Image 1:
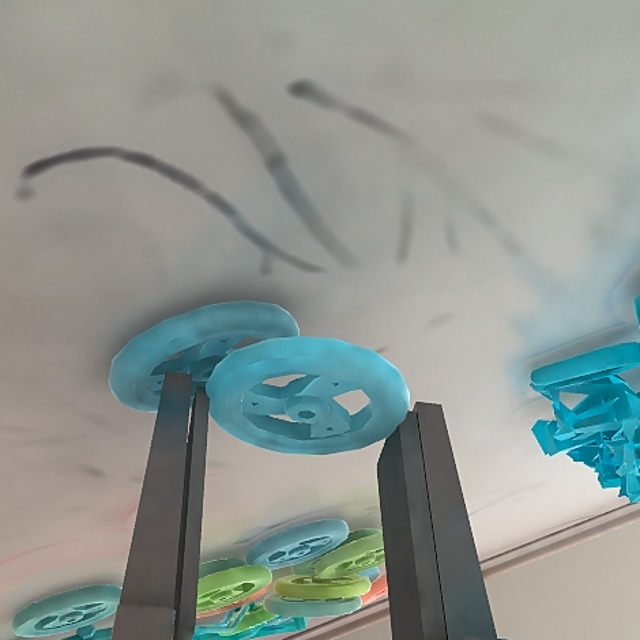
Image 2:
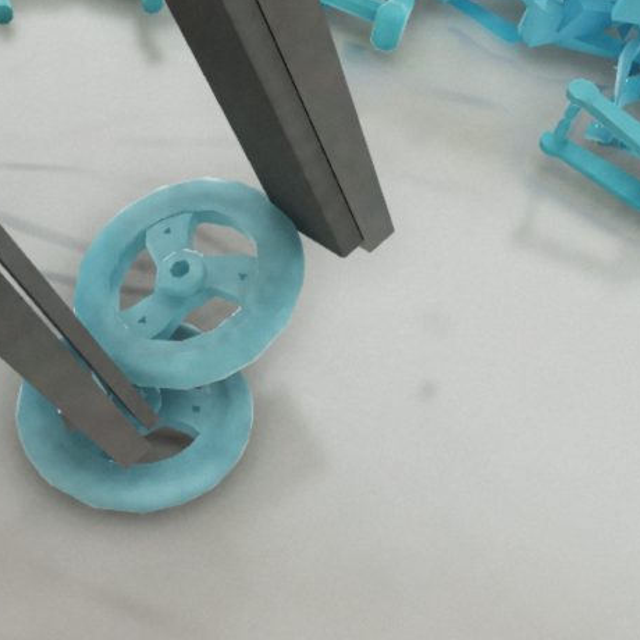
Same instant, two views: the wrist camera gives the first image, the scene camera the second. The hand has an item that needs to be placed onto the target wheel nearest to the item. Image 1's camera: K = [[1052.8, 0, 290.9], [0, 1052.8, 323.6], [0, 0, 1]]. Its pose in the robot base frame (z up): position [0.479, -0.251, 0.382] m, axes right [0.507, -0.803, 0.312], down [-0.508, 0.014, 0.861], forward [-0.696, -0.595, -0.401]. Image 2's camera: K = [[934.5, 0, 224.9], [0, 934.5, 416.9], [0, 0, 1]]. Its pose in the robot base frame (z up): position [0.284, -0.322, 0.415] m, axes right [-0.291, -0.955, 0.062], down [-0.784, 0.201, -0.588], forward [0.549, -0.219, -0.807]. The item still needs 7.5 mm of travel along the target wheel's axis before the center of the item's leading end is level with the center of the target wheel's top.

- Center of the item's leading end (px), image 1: (307, 385)
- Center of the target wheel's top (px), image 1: (209, 373)
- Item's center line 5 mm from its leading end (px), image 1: (306, 414)
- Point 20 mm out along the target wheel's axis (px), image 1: (248, 493)
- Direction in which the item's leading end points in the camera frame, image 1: [0.04, -0.83, 0.56]
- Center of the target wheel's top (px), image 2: (134, 395)
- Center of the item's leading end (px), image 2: (192, 290)
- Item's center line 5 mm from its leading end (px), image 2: (180, 268)
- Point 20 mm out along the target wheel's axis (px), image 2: (132, 286)
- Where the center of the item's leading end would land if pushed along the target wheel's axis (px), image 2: (191, 329)
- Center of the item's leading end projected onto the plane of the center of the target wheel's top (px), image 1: (292, 342)
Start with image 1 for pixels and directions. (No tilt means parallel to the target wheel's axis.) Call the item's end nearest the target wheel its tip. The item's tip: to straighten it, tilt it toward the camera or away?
Toward, by 11.5°.
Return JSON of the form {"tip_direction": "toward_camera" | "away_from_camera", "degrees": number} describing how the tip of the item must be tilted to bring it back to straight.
{"tip_direction": "toward_camera", "degrees": 11.5}
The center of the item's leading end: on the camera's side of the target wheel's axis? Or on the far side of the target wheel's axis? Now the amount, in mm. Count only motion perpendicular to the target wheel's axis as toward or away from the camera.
1.2 mm to the camera's side
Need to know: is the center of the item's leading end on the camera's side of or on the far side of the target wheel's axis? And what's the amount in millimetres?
1.2 mm to the camera's side
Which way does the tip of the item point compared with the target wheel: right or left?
Right
